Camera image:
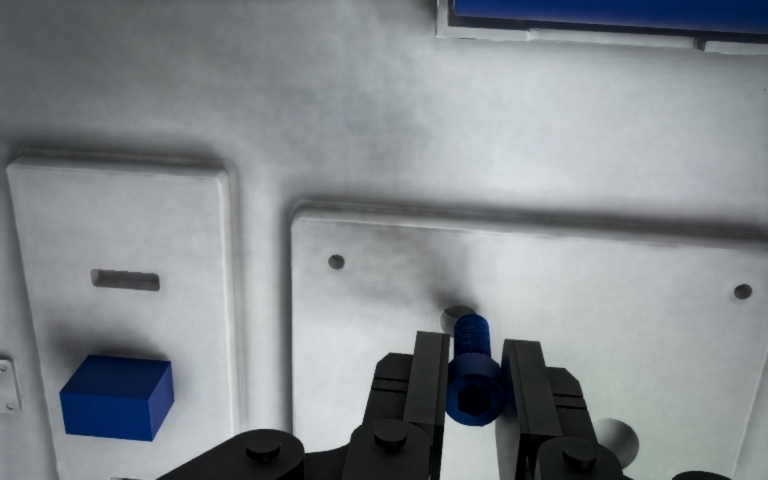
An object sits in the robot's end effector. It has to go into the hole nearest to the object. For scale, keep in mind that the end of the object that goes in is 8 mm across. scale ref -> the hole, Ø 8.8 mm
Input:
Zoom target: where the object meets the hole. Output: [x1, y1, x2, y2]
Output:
[410, 270, 560, 420]
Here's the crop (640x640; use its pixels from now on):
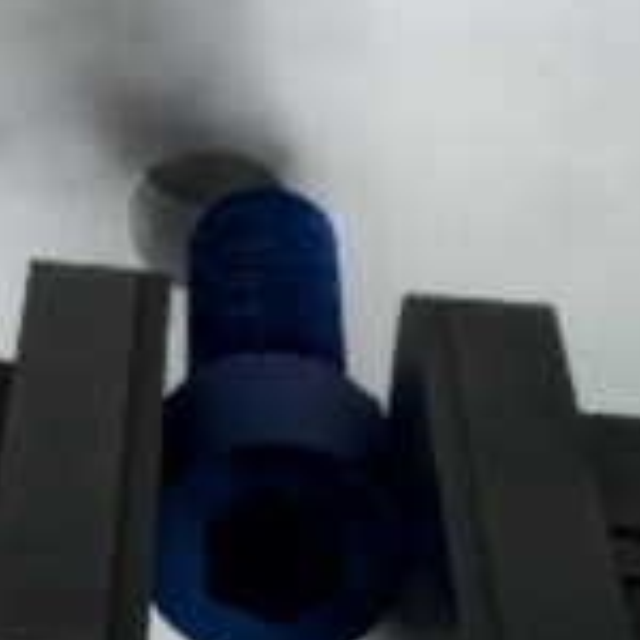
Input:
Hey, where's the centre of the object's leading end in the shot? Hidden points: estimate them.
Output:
(262, 252)
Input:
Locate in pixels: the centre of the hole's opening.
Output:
(209, 222)
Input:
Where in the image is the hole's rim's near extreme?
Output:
(209, 150)
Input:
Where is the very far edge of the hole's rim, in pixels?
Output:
(210, 292)
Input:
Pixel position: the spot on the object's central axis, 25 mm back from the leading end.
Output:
(271, 518)
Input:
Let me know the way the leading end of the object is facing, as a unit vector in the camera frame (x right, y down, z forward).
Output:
[0.08, -0.40, 0.91]
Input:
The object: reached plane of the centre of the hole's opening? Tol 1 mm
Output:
No
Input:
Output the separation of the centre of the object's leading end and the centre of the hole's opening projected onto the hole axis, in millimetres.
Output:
3.8 mm
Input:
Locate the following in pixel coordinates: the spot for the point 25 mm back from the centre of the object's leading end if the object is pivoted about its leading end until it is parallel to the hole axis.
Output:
(267, 527)
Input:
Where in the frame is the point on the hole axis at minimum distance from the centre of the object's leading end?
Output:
(209, 257)
